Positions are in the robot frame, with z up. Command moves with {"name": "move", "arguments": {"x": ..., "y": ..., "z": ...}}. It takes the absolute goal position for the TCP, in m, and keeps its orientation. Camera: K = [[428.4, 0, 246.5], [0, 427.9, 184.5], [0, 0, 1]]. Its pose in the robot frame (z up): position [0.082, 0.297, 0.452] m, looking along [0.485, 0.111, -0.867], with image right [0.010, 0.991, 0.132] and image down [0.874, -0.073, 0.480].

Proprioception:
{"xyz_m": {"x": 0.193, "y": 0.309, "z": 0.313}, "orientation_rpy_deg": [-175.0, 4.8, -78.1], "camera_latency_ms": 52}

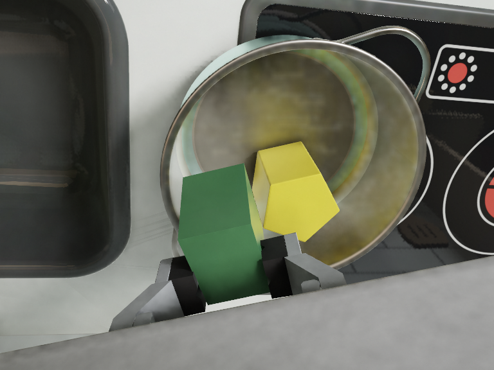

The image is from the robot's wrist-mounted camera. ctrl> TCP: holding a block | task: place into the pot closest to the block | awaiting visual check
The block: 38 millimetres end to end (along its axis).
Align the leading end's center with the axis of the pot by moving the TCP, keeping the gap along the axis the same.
{"name": "move", "arguments": {"x": 0.186, "y": 0.342, "z": 0.313}}
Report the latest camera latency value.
52 ms
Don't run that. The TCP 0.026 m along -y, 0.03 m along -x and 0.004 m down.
{"name": "move", "arguments": {"x": 0.163, "y": 0.283, "z": 0.309}}
